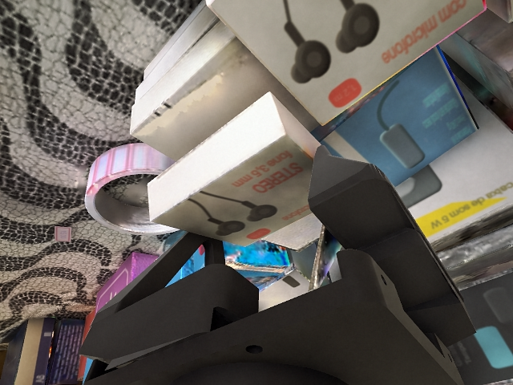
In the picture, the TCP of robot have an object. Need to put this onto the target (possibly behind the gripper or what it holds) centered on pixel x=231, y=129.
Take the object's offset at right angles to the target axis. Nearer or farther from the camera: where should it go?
nearer

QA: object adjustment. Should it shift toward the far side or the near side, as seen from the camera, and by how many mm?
Near side, 14.7 mm

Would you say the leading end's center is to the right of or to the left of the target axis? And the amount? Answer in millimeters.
4.6 mm right

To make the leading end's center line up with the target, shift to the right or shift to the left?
left

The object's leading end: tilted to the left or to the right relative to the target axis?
left

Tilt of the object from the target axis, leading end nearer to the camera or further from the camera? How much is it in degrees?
8° nearer
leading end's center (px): (249, 169)
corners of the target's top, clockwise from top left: (127, 134), (241, 28), (323, 125), (225, 192)
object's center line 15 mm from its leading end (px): (255, 192)
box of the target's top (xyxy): [127, 28, 323, 192]
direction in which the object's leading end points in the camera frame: [-0.24, -0.84, 0.49]
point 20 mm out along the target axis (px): (236, 155)
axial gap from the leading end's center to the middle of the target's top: 17.7 mm
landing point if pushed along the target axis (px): (243, 147)
